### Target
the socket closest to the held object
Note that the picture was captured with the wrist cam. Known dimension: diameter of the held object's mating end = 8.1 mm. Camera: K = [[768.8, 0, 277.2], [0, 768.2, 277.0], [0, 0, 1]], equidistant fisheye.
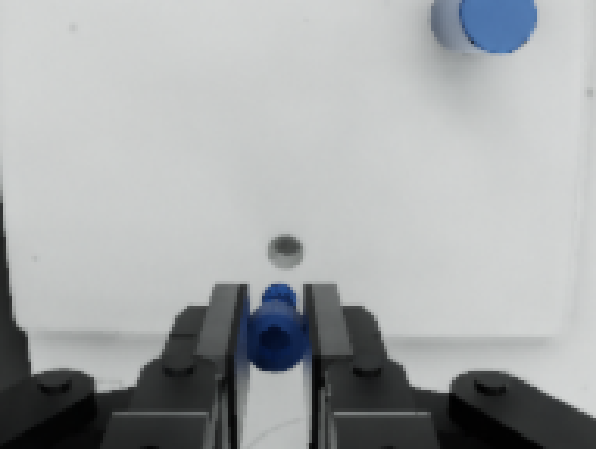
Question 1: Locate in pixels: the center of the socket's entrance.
(285, 252)

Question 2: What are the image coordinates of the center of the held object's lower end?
(280, 299)

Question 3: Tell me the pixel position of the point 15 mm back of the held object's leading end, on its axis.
(277, 321)

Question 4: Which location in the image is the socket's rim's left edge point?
(267, 250)

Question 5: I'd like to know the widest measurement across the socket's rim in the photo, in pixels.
35

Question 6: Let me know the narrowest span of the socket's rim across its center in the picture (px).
34

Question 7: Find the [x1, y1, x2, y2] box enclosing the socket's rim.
[267, 235, 302, 269]

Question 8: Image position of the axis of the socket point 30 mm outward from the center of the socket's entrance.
(279, 289)

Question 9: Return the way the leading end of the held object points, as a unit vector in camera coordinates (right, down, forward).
[0.04, -0.28, 0.96]

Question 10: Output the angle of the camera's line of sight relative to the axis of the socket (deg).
15

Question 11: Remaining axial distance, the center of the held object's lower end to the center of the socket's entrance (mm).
Unclear from this far: about 17 to 38 mm. A closer look would settle it.

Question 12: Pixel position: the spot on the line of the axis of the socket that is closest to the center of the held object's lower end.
(281, 275)

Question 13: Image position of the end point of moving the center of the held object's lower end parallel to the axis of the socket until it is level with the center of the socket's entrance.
(283, 274)

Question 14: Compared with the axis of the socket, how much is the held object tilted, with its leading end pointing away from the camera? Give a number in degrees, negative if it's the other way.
1

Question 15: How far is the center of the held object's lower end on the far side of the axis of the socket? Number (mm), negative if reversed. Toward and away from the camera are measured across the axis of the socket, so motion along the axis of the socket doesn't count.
5.7

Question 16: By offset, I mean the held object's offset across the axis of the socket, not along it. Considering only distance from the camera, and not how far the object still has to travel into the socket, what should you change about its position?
Move it closer to the camera
